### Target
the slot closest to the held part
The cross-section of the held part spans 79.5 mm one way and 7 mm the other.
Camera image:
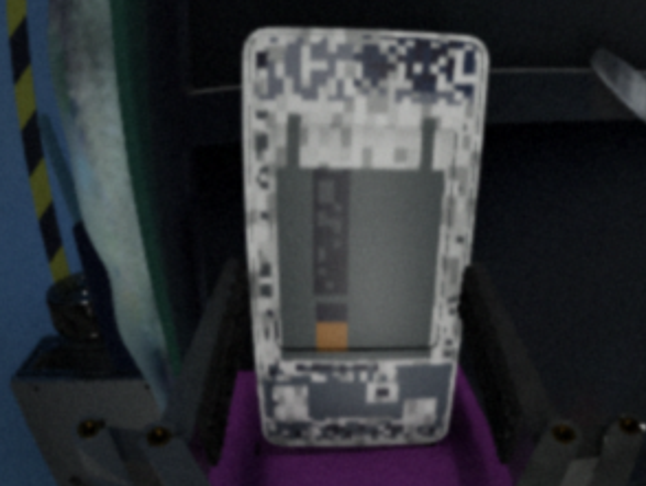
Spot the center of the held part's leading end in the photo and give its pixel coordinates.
[355, 441]

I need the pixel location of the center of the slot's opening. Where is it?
[350, 444]

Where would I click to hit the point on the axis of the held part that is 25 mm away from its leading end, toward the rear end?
[356, 396]

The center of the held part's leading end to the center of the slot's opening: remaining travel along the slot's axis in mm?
2.0 mm

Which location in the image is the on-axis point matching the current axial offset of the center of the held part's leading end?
[350, 441]

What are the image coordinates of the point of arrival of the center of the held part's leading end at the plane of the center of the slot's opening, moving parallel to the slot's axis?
[355, 444]

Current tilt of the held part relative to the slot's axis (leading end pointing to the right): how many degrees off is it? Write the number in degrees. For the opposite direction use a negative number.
-0.7

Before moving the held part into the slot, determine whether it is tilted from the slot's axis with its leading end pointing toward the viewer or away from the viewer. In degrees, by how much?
0.8 degrees away

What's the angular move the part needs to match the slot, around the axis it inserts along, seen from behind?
2.9 degrees counterclockwise
